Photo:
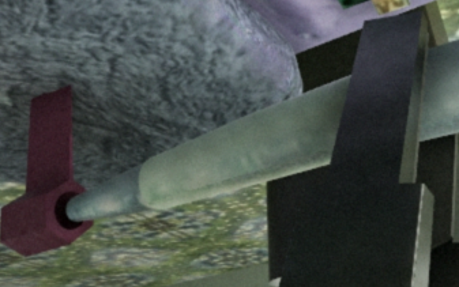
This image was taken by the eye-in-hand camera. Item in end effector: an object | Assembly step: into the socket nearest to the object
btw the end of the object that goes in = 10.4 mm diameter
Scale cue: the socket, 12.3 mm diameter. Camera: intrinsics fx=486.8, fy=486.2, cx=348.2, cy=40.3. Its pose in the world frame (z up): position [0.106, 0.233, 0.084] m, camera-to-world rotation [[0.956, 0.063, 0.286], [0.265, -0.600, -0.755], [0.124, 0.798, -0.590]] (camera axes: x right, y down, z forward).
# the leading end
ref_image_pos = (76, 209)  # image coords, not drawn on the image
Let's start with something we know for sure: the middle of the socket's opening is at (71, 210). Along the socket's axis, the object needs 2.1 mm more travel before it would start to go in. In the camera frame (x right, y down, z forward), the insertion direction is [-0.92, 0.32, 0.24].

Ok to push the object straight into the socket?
No. Swing the object's back end 4° away from the viewer, pivoting on its leading end. Then push it straight in.

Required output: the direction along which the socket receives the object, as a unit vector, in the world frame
[-0.79, -0.62, 0.00]

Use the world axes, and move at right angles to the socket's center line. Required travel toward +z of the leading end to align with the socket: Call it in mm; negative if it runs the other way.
0

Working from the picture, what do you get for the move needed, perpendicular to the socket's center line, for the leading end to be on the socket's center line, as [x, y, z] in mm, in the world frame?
[-0.1, 0.1, -0.1]

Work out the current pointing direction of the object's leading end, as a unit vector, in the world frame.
[-0.75, -0.66, -0.03]
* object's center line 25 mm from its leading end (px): (134, 191)
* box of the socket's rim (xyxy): [54, 191, 86, 229]
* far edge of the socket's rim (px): (86, 205)
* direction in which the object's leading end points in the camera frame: [-0.90, 0.33, 0.30]
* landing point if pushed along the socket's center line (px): (71, 210)
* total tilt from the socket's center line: 4°
